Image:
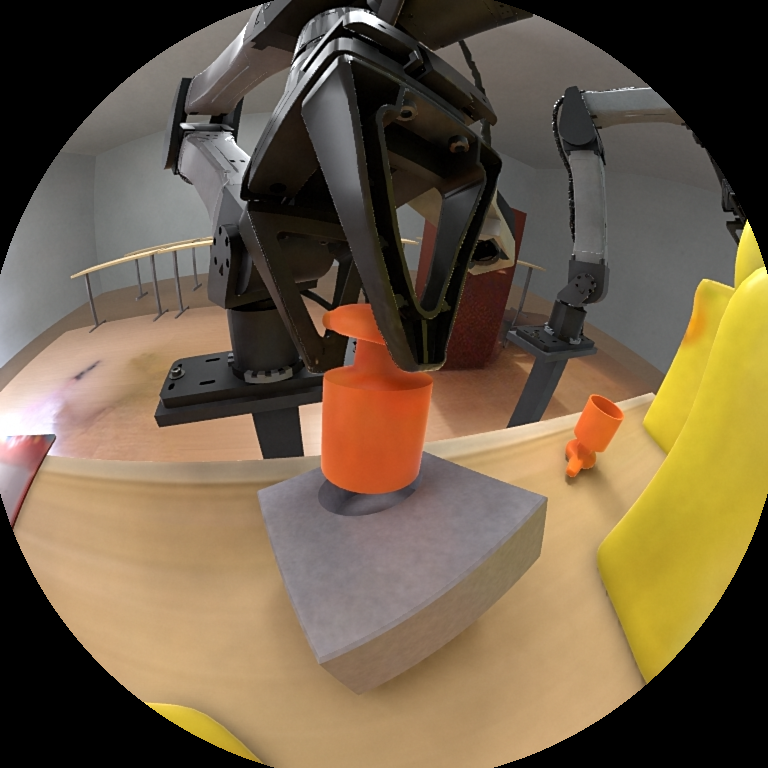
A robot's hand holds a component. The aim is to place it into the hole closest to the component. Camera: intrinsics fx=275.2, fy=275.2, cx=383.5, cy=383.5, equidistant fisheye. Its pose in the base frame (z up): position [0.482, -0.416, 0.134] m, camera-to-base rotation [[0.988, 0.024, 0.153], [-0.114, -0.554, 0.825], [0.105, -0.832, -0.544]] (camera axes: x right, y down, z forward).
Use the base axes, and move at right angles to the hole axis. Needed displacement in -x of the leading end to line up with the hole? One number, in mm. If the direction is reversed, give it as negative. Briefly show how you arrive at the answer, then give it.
Move right ≈ -2.1 mm, along [0.96, 0.13, 0.23]
Move away from the camera ≈ 0.6 mm, along [-0.03, 0.91, -0.42]
x: -2.1 × 0.96 + 0.6 × -0.03 = -2.0 mm
So: 2.0
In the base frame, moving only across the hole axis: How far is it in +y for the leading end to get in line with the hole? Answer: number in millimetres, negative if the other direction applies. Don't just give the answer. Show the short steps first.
Move right ≈ -2.1 mm, along [0.96, 0.13, 0.23]
Move away from the camera ≈ 0.6 mm, along [-0.03, 0.91, -0.42]
y: -2.1 × 0.13 + 0.6 × 0.91 = 0.3 mm
So: 0.3
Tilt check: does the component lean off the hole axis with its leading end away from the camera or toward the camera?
Away
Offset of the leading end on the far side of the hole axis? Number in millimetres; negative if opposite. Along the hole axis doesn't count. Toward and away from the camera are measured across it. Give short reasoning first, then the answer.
Leading end at [370, 464], hole at [369, 482]
Gap along the axis ≈ 7.2 mm
Pushed straight in, it lands at [375, 481]
Its miss has a component of 0.9 px toward the camera
Scale that way ≈ 1.43 px/mm
Offset = 0.9 / 1.43 = 0.6 mm
So: -0.6
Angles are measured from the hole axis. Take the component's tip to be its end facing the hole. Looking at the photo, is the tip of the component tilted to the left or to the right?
To the left.
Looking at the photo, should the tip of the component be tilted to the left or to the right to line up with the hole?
To the right.
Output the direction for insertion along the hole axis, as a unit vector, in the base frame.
[0.27, -0.39, -0.88]
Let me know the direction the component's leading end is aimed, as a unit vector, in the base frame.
[0.02, -0.32, -0.95]
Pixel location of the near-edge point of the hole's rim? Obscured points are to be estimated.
[377, 513]
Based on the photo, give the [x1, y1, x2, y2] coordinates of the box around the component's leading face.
[321, 442, 419, 493]
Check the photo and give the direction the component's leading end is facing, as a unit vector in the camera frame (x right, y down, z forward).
[-0.05, 0.97, 0.26]
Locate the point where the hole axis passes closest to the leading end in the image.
[364, 464]
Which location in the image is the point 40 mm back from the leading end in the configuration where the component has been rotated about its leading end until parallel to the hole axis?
[340, 346]
